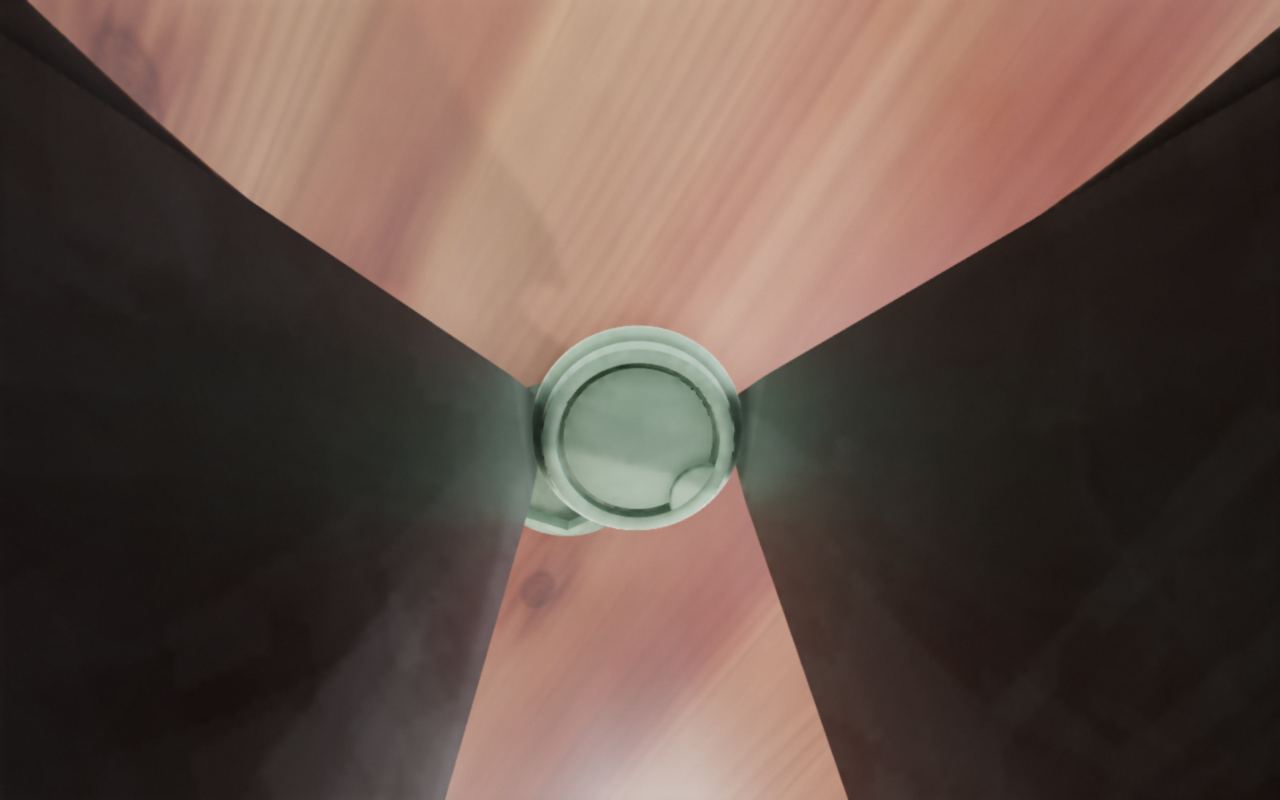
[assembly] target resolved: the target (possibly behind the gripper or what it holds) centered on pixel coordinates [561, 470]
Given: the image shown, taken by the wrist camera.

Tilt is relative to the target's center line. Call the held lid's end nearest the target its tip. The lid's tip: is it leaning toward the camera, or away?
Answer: away
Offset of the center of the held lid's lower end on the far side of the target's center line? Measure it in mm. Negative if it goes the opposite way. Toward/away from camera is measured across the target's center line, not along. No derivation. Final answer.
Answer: -17
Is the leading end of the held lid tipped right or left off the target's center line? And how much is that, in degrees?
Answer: 1° left
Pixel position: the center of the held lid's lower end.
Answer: (637, 429)
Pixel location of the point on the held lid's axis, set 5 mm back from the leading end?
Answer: (638, 439)
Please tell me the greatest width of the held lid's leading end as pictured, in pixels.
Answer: 209
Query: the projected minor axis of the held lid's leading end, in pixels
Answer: 198
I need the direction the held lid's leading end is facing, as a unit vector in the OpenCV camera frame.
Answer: [-0.03, -0.26, 0.97]
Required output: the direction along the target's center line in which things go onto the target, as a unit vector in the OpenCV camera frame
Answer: [-0.01, -0.28, 0.96]
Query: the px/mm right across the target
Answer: 4.9
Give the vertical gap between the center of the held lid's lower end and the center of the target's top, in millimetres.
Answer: 14
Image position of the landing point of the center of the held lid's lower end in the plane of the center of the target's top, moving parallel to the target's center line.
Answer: (637, 406)
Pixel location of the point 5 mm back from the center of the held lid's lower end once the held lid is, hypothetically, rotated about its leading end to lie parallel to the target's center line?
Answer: (637, 440)
